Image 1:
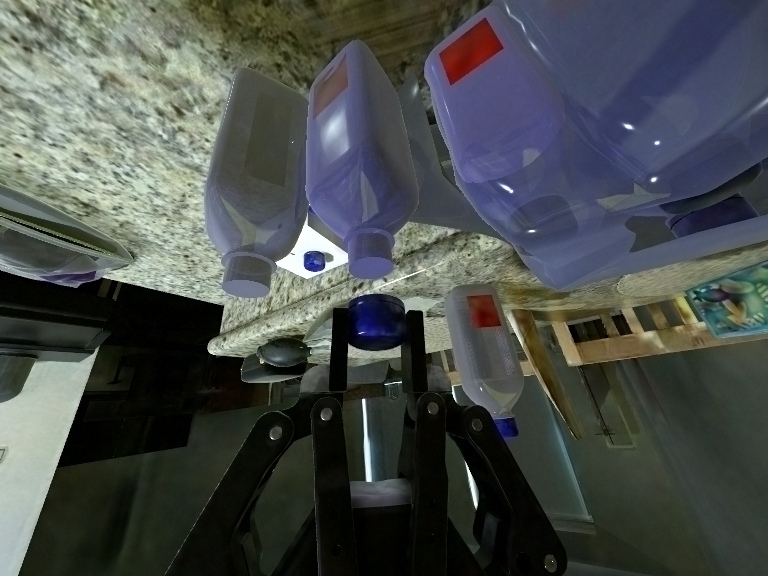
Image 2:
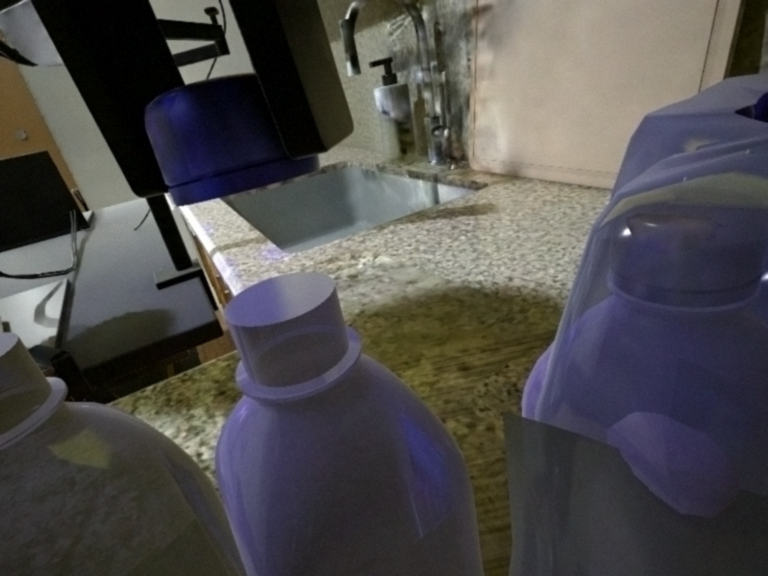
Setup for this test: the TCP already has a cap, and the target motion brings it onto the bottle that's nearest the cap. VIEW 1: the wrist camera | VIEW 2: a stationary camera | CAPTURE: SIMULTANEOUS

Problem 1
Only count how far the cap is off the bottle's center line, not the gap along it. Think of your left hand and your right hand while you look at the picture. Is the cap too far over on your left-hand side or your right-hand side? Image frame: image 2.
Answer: It's too far over on the right-hand side.

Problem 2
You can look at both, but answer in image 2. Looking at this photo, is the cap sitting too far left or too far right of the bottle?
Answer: It's sitting too far right.

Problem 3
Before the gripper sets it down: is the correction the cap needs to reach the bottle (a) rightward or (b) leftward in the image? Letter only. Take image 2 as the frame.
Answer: b

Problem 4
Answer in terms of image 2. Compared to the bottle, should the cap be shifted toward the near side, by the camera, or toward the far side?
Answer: Toward the near side, 2 mm.

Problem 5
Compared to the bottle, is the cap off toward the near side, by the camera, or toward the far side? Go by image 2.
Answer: Toward the far side, 2 mm.

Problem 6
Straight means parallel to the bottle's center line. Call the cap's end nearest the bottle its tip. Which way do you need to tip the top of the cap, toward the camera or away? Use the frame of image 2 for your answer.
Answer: toward

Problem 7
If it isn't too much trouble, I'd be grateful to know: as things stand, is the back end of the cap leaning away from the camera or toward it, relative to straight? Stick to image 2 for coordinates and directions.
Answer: Away
